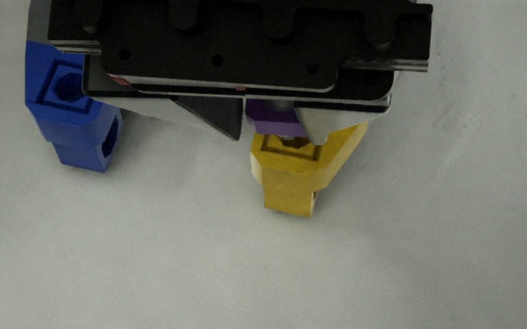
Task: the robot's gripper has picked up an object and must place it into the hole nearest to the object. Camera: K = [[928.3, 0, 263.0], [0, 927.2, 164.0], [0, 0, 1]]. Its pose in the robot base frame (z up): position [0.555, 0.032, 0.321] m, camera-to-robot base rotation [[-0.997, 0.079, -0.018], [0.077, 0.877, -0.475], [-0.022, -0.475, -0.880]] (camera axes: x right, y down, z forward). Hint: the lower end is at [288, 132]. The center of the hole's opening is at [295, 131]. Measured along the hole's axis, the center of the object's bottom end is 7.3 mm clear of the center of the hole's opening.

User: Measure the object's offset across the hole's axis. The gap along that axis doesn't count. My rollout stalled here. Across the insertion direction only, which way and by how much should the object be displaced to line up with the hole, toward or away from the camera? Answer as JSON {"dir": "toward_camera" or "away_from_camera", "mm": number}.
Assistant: {"dir": "away_from_camera", "mm": 4.8}

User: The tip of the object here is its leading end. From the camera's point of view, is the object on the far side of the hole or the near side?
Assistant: The near side

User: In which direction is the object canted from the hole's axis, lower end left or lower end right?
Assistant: right

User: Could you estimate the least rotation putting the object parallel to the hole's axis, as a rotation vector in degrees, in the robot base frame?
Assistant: [8, -4, 0]

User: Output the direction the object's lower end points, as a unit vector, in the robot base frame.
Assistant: [-0.07, -0.13, -0.99]

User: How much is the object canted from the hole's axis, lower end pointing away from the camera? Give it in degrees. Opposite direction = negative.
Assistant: +8.1

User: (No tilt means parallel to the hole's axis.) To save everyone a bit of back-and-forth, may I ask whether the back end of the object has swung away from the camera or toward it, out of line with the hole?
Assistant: Toward

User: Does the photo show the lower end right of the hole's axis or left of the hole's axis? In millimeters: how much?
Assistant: left, 2.2 mm

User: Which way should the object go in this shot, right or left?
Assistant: It should go right.

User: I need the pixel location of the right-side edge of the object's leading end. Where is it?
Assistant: [298, 132]

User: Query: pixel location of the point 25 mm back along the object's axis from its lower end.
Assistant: [283, 102]

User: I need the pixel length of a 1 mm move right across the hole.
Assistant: 2.9

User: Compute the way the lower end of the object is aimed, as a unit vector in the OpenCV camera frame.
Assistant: [0.09, 0.35, 0.93]

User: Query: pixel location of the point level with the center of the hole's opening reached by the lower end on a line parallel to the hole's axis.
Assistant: [288, 143]
